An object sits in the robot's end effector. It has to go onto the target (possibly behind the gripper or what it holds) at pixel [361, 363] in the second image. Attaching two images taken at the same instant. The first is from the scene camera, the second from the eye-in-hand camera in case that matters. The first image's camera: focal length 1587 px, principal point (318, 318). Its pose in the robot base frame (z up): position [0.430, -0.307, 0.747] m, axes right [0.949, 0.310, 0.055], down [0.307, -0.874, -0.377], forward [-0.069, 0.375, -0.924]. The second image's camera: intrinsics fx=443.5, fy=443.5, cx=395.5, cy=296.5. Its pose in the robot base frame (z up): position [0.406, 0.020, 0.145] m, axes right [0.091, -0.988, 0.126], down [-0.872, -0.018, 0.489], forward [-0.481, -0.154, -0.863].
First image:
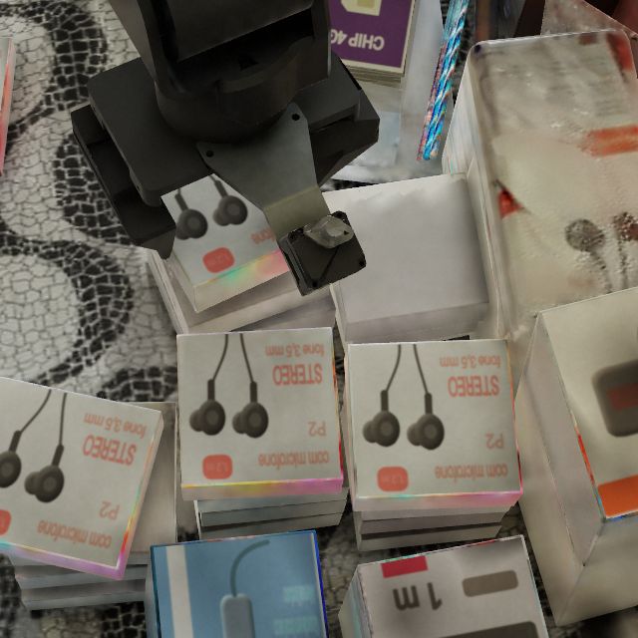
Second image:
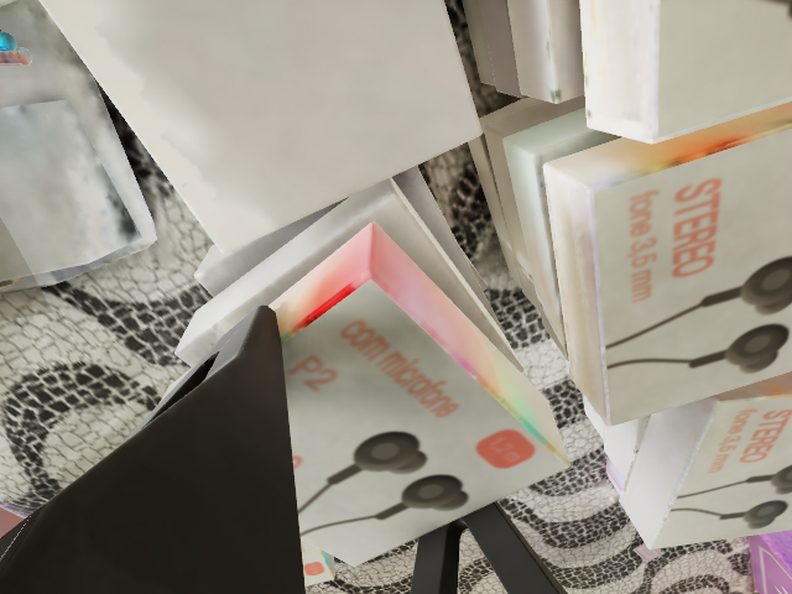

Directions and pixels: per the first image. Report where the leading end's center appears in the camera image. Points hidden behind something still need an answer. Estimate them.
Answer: (232, 223)

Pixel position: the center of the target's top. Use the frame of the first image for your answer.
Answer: (232, 234)

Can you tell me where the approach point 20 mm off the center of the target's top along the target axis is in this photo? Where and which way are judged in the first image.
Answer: (232, 216)

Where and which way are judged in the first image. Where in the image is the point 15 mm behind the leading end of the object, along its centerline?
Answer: (230, 206)

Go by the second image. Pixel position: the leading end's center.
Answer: (364, 392)

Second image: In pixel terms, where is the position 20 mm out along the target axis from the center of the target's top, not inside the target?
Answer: (365, 410)

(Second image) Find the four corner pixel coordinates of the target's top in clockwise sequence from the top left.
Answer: (174, 355), (394, 193), (523, 371), (338, 481)

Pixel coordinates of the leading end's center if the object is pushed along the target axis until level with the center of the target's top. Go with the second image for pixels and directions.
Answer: (361, 364)

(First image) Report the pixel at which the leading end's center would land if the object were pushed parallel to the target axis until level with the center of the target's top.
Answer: (232, 234)

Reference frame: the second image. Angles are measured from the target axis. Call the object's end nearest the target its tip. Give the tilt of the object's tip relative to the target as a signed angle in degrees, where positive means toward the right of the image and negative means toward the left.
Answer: +6°

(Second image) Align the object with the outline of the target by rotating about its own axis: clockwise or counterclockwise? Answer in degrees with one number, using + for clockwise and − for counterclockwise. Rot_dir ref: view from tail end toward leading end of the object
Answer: 6

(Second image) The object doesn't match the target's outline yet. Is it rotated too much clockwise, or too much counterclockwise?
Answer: It's rotated too much counterclockwise.

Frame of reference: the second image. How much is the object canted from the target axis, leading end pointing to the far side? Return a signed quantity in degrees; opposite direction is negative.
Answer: -5

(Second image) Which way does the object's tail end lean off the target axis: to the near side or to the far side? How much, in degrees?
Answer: 5° to the far side

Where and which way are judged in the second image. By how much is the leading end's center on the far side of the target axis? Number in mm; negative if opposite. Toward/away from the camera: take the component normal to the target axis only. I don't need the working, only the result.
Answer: 0.2

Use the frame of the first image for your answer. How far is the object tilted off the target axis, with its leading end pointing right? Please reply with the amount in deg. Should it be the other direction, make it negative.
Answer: 3

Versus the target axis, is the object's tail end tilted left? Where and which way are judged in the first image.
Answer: yes
